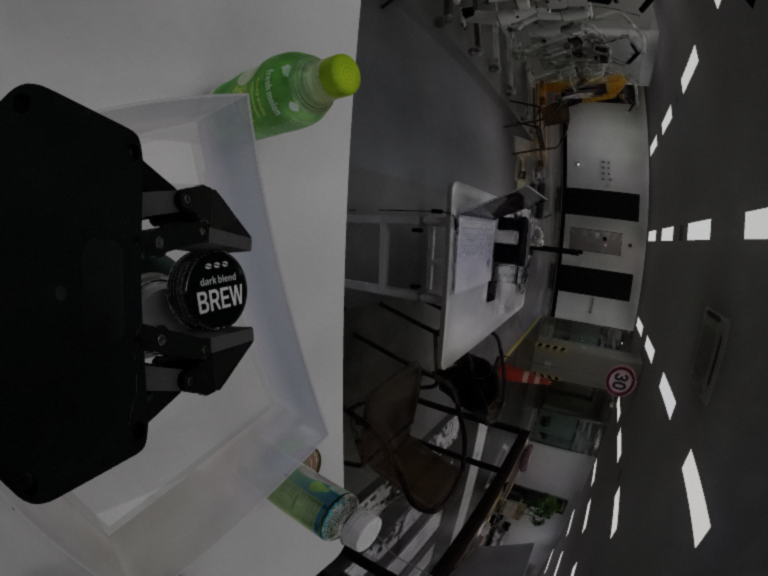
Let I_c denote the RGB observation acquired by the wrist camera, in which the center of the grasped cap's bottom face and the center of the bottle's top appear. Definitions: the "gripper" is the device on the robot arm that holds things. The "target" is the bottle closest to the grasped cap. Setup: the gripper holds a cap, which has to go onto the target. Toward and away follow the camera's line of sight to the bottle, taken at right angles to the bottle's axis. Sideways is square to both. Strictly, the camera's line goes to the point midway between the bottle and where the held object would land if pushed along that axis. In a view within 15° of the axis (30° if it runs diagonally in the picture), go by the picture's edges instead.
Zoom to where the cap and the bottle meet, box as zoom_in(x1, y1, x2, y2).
zoom_in(80, 140, 330, 390)
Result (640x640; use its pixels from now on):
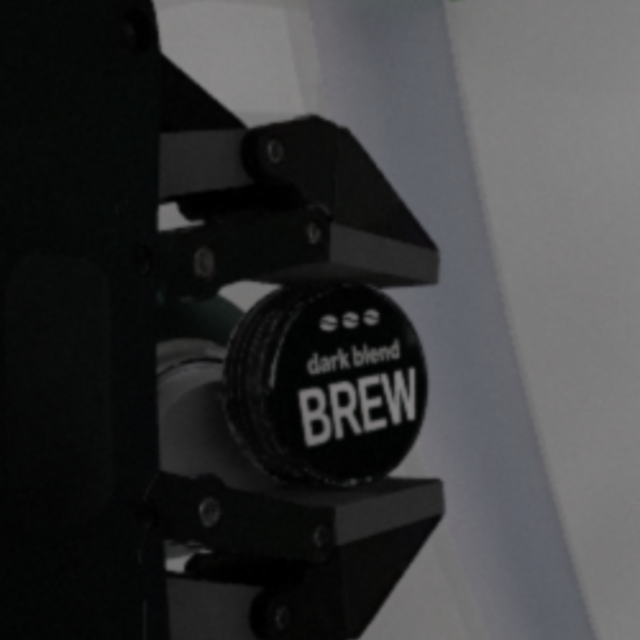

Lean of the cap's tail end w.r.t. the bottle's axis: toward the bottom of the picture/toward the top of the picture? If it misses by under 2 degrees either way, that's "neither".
Up

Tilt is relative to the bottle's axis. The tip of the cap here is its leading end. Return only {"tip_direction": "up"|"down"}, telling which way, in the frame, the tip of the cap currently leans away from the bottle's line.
{"tip_direction": "down"}

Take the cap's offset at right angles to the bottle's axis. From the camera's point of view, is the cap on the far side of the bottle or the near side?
The far side

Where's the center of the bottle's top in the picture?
(225, 466)

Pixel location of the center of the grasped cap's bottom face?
(303, 385)

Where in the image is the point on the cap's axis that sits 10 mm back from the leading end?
(331, 384)

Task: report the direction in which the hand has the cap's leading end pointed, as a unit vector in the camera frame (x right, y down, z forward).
[-0.89, 0.02, 0.46]

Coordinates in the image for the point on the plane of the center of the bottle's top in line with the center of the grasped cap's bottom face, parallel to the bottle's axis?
(287, 379)

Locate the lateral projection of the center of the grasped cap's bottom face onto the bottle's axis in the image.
(239, 475)

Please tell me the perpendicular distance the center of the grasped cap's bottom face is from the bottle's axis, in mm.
21
